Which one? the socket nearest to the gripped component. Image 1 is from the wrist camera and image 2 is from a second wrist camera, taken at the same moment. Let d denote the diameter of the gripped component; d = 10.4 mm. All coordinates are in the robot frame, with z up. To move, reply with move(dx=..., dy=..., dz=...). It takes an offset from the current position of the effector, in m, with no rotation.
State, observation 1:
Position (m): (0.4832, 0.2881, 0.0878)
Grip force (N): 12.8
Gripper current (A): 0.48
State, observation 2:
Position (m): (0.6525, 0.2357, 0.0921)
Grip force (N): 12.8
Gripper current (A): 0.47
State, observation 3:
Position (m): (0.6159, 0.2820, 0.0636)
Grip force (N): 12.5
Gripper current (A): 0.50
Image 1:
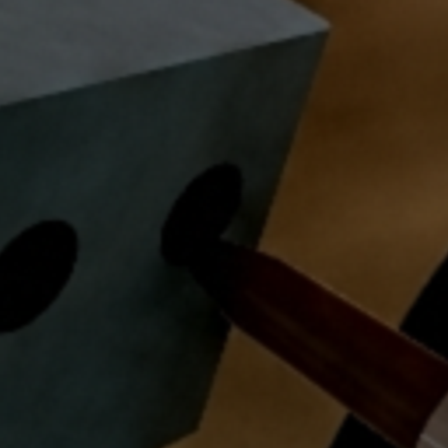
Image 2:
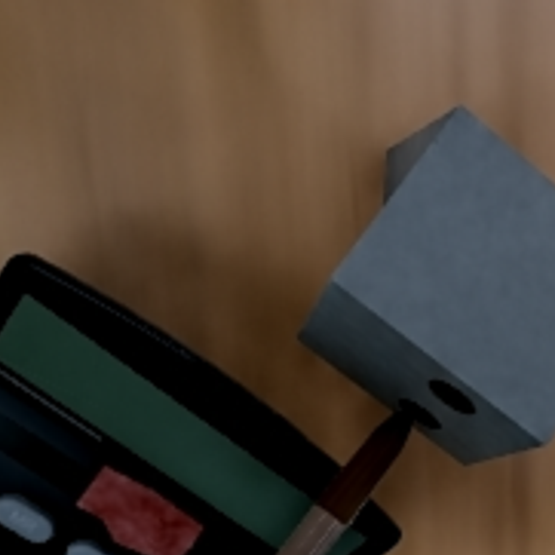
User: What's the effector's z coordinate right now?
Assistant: 0.0636
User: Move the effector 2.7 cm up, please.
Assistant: move(dx=0.0000, dy=0.0000, dz=0.0270)
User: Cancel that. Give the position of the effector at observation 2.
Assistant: (0.6525, 0.2357, 0.0921)
